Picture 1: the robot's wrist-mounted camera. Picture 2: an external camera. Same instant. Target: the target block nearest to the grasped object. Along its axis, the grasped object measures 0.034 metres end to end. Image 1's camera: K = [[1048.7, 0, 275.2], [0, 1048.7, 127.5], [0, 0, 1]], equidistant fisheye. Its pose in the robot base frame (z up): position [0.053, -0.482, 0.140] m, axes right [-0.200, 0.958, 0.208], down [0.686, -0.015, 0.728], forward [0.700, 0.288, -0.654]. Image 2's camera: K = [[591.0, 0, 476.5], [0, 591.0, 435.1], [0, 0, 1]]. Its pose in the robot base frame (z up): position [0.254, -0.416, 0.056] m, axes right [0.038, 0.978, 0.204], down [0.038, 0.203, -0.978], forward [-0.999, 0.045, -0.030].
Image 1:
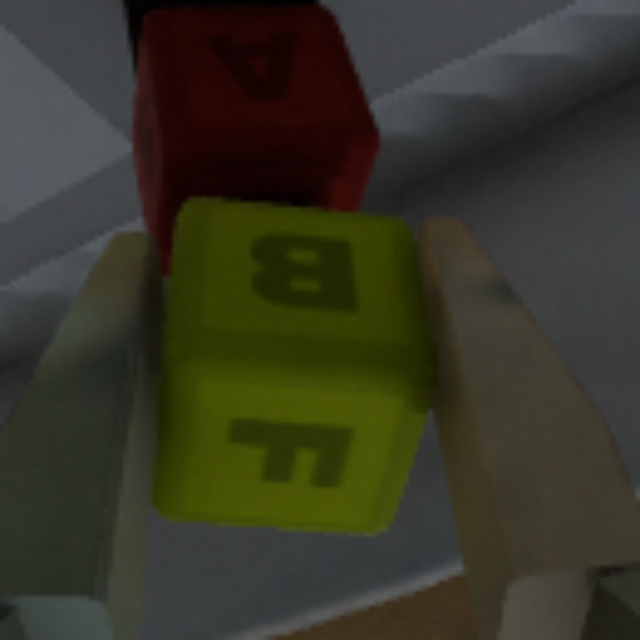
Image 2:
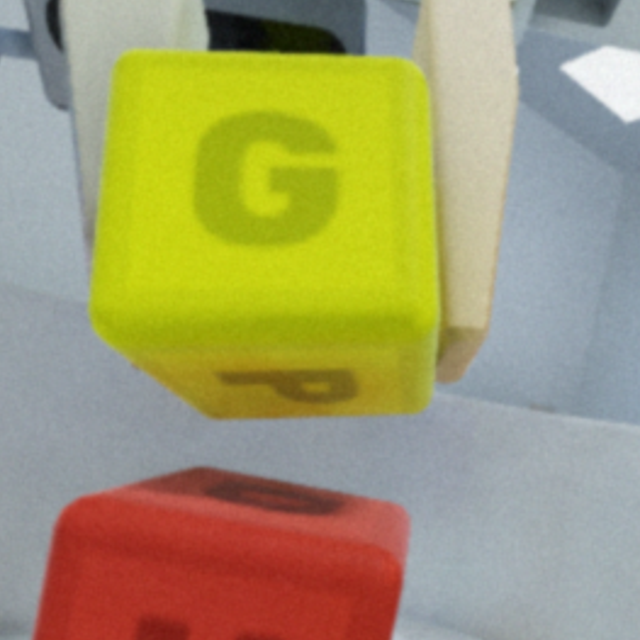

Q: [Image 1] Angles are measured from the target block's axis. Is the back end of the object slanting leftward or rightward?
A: It slants leftward.

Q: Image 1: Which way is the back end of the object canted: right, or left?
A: It's canted left.

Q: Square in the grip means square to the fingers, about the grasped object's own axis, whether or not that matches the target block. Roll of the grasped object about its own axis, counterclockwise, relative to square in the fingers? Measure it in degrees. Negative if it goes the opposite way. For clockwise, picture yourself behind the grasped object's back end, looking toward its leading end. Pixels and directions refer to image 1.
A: -10

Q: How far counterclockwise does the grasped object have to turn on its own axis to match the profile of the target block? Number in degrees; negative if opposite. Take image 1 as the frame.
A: 0

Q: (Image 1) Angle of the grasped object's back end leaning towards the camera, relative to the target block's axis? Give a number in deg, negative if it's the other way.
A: 19

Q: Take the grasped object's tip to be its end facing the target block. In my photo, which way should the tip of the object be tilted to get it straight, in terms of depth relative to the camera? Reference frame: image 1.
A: Toward the camera
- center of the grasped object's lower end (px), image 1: (283, 290)
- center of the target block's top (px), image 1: (265, 219)
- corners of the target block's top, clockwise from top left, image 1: (175, 157), (383, 146), (340, 269), (159, 284)
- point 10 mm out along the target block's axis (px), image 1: (278, 269)
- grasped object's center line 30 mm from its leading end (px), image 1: (287, 434)
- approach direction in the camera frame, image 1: [-0.21, -0.73, 0.65]
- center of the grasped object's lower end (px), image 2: (297, 388)
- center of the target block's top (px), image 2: (276, 499)
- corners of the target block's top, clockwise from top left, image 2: (61, 492), (195, 461), (409, 502), (399, 555)
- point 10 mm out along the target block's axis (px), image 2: (292, 419)
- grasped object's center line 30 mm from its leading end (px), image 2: (299, 175)
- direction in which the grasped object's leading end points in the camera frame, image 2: [0.06, 0.97, -0.22]
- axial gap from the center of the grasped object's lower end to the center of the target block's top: 13.9 mm
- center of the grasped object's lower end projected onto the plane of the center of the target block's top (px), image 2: (275, 498)
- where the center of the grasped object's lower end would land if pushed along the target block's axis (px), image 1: (264, 218)

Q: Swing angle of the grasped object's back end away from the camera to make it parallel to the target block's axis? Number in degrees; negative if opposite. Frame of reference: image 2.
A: -19

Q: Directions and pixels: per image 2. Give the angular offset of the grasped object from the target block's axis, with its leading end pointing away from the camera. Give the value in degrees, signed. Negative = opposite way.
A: -19

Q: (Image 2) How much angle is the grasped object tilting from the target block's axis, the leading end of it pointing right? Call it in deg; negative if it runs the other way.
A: 10

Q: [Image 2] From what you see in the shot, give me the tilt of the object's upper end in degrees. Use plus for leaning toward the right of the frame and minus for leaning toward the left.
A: -10°
